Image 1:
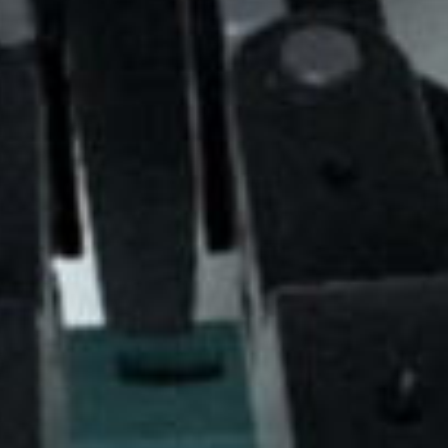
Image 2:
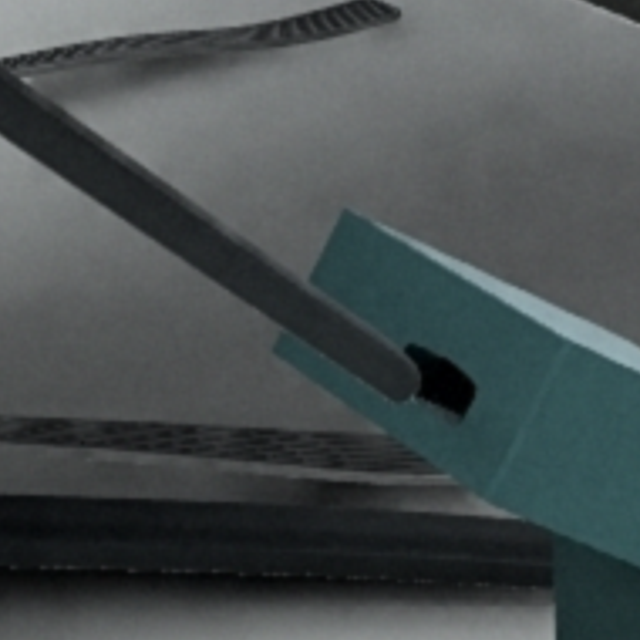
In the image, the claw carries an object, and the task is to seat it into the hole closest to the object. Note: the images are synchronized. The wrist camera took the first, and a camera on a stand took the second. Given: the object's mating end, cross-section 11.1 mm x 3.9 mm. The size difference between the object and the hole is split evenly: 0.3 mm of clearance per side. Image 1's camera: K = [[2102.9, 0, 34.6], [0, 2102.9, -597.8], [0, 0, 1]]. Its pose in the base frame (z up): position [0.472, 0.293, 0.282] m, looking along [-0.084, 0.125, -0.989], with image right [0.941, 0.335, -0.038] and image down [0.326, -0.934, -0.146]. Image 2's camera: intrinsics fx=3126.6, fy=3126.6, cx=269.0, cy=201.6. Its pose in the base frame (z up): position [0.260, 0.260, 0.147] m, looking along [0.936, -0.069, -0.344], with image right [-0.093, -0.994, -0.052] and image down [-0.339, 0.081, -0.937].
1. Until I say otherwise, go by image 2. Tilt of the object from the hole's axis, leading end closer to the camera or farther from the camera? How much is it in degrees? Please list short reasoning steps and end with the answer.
If it were straight, the object would be seen about 53° from end-on
It's seen about 53° from end-on
Its tail end leans 53 - 53 = 0°
=> 0°
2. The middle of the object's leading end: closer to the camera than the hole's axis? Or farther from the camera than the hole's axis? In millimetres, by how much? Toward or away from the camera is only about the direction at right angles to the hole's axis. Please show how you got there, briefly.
Image 2: leading end at [395, 372], hole at [433, 381]
Image 1: leading end at [150, 329], hole at [170, 367]
Let g be the gap along the axis, d the offset away from image 2's camera, and s the offset downward in image 2
s ≈ 0.6 mm
In image 2 it looks 3.2 mm out along the axis: 0.79 g + 0.61 d = 3.2
In image 1 it looks -1.8 mm across the axis (right is positive): 0.99 d - 0.1 s = -1.8
Solving: g = 5.4 mm, d = -1.8 mm
=> Closer, 1.8 mm
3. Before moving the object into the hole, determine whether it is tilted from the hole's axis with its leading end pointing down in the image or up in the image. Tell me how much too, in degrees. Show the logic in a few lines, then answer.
Leading end at [395, 372]
30 mm back along its center line: [142, 193]
If it were straight, that would be at [110, 247]
The difference has a component of 62.2 px up in the image
At about 12.9 px/mm, that's 62.2 / 12.9 = 4.8 mm
Its tail end leans asin(4.8 / 30) = 9° that way, so its leading end points down in the image
=> Down, 9°
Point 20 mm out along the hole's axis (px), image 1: [161, 231]
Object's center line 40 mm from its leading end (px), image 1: [135, 92]
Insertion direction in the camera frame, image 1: [0.07, 0.90, 0.43]
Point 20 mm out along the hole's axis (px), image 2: [253, 302]
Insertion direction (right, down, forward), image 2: [0.76, 0.35, 0.55]
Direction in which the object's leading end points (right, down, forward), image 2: [0.68, 0.49, 0.55]
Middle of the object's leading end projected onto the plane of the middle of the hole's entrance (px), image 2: [442, 393]
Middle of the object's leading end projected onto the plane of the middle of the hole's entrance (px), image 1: [153, 364]
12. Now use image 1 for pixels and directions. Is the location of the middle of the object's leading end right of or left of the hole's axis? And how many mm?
Left, 1.8 mm
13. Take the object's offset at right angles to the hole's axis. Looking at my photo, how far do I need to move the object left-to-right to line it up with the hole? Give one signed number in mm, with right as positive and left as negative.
+1.8 mm
